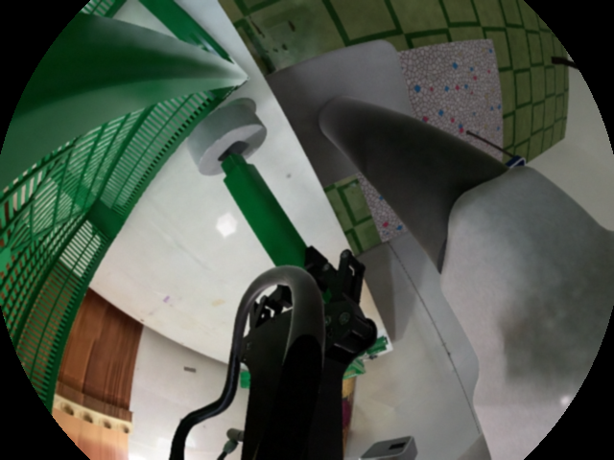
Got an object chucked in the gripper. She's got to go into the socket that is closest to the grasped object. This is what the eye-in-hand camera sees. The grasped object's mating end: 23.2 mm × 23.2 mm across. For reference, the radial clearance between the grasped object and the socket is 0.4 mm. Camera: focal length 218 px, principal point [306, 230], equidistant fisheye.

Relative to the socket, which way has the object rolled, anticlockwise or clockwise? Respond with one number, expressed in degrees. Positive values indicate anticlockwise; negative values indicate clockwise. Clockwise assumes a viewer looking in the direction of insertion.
3
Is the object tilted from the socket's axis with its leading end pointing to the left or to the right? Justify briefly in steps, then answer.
Leading end at [231, 160]
50 mm back along its center line: [261, 209]
If it were straight, that would be at [263, 209]
The difference has a component of 1.7 px to the left
At about 1.3 px/mm, that's 1.7 / 1.3 = 1.3 mm
Its tail end leans asin(1.3 / 50) = 1° that way, so its leading end points to the right
So: Right
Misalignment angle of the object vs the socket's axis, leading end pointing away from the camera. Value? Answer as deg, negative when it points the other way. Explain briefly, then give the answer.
If it were straight, the object would be seen about 67° from end-on
It's seen about 62° from end-on
Its tail end leans 67 - 62 = 5° nearer to the camera, so its leading end points further from the camera
So: 5
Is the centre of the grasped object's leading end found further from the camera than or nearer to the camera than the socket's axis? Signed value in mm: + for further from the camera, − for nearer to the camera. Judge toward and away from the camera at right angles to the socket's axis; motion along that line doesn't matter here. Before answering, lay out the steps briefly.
Leading end at [231, 160], socket at [234, 151]
Gap along the axis ≈ 2.0 mm
Pushed straight in, it lands at [230, 158]
Its miss has a component of 3.0 px further from the camera
Scale that way ≈ 0.49 px/mm
Offset = 3.0 / 0.49 = 6.1 mm
So: 6.1
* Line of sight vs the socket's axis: 66 deg
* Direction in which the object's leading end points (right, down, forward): [-0.55, -0.84, 0.03]
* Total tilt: 5 deg
